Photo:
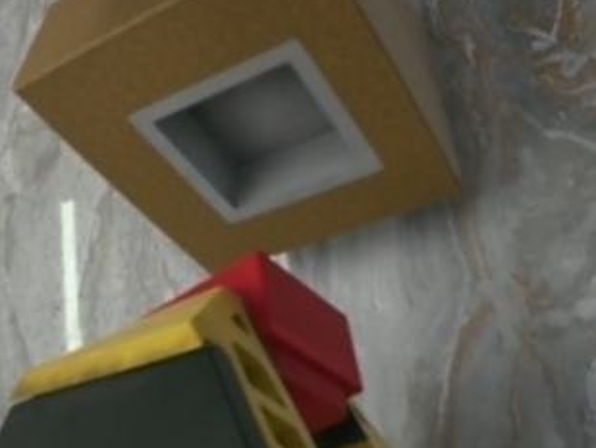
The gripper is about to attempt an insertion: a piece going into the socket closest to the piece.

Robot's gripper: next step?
Swing the piece's tail end 7 degrees left and 6 degrees away from the camera, pivoting on its leading end. Twist it 7 degrees clockwise, as seen from its tail end. Move the piece 14.4 mm toward the camera. Then slide it straight in.
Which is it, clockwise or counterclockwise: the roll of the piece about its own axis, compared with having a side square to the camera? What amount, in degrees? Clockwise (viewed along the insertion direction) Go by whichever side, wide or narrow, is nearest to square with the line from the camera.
35 degrees counterclockwise
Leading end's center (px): (245, 318)
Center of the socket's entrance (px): (258, 143)
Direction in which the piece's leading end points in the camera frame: [-0.08, -0.59, 0.81]
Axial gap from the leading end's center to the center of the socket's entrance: 37.7 mm
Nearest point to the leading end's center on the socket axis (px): (252, 282)
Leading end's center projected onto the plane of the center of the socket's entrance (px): (252, 185)
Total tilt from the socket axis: 10 degrees
